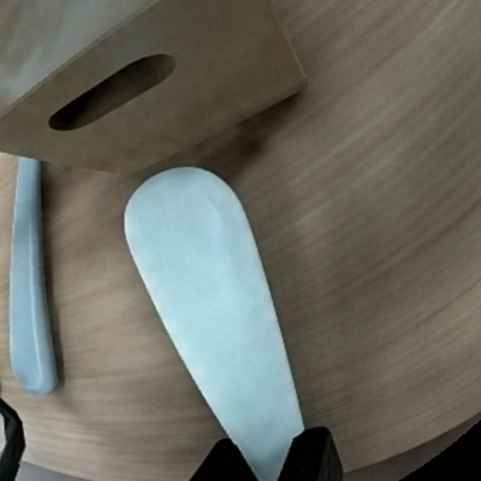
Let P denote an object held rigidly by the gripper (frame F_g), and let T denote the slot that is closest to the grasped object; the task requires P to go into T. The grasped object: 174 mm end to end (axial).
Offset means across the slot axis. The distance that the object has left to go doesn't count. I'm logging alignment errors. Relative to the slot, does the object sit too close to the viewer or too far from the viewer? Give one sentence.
It sits too far from the viewer.
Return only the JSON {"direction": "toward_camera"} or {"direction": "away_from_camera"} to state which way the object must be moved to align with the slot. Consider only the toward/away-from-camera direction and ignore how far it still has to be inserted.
{"direction": "toward_camera"}
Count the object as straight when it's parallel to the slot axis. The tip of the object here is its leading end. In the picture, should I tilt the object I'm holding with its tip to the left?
No
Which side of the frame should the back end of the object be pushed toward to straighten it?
Left
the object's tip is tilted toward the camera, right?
yes
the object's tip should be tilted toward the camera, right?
no
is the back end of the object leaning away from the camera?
yes
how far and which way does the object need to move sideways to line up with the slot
6 mm left
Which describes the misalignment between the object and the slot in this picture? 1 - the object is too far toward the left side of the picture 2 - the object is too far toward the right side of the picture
2
